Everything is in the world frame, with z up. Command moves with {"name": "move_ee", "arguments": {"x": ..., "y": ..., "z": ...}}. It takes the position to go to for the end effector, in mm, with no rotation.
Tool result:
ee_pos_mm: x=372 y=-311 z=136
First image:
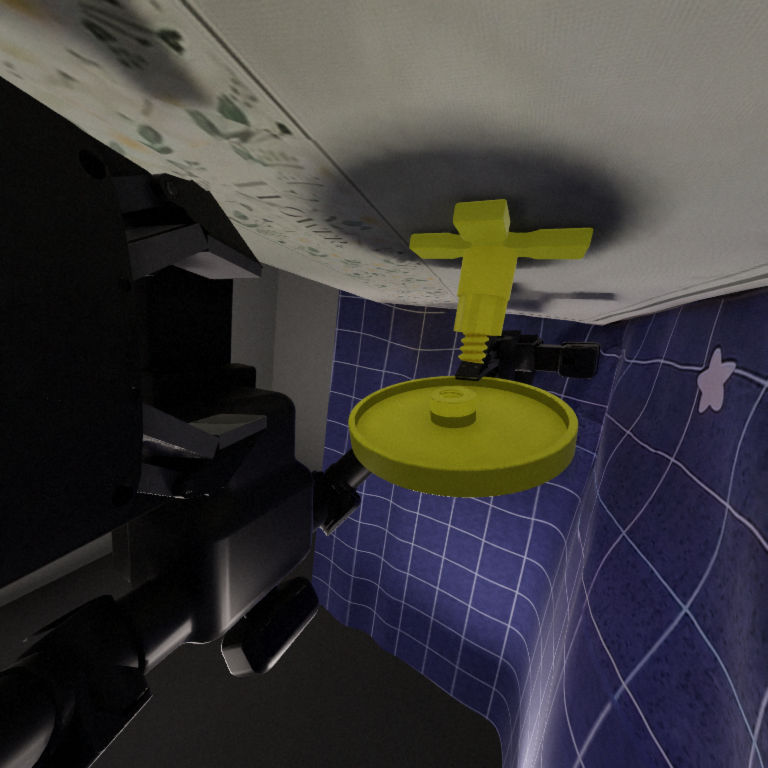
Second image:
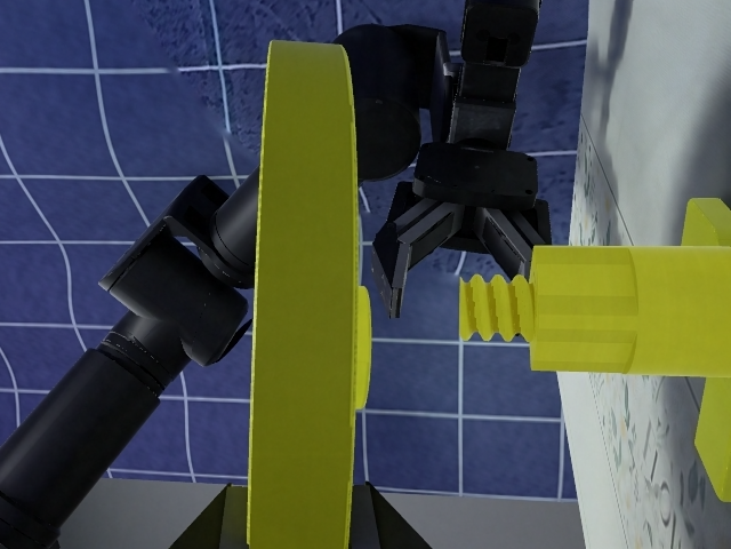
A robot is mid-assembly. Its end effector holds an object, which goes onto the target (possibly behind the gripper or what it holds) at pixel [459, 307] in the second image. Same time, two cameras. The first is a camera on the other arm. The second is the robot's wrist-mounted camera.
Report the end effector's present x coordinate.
372
